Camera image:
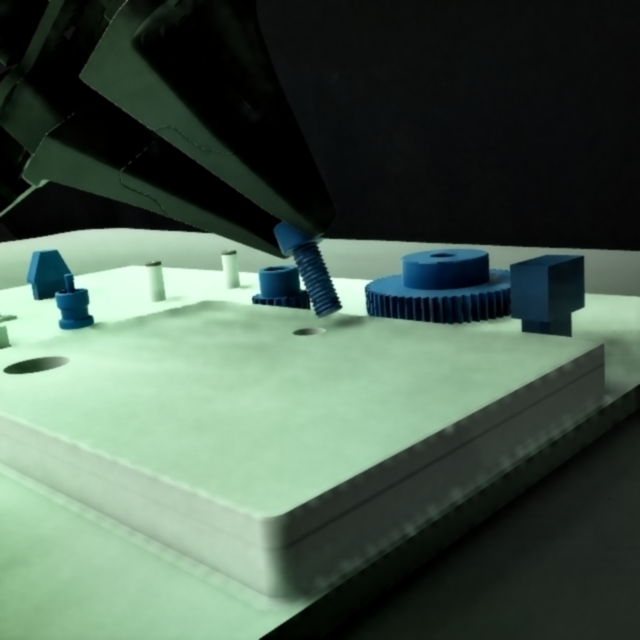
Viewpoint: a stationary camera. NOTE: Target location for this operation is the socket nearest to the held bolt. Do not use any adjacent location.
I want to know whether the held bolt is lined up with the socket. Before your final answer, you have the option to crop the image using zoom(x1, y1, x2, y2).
zoom(240, 190, 420, 370)
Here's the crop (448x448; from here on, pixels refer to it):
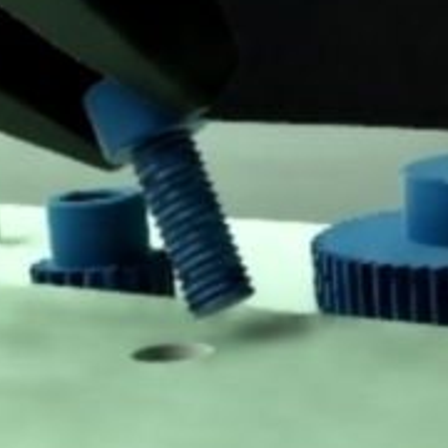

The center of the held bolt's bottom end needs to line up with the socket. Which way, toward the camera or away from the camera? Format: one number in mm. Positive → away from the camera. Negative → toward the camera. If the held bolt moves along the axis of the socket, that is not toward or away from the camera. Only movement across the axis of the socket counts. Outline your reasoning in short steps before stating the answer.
Leading end at [224, 306], socket at [172, 351]
Gap along the axis ≈ 3.7 mm
Pushed straight in, it lands at [227, 337]
Its miss has a component of 9.2 px away from the camera
Scale that way ≈ 1.94 px/mm
Offset = 9.2 / 1.94 = 4.7 mm
Answer: -4.7

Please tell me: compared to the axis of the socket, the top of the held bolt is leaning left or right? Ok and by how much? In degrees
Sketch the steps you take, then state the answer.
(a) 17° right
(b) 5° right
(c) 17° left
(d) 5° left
Leading end at [224, 306]
20 mm back along its center line: [159, 146]
If it were straight, that would be at [209, 131]
The difference has a component of 51.1 px left
At about 8.82 px/mm, that's 51.1 / 8.82 = 5.8 mm
Its top leans asin(5.8 / 20) = 17° that way, so its leading end points right
Answer: c

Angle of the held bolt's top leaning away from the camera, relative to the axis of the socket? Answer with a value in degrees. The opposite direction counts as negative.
19
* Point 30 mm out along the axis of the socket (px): [147, 83]
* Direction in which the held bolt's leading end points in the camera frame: [0.37, 0.92, -0.11]
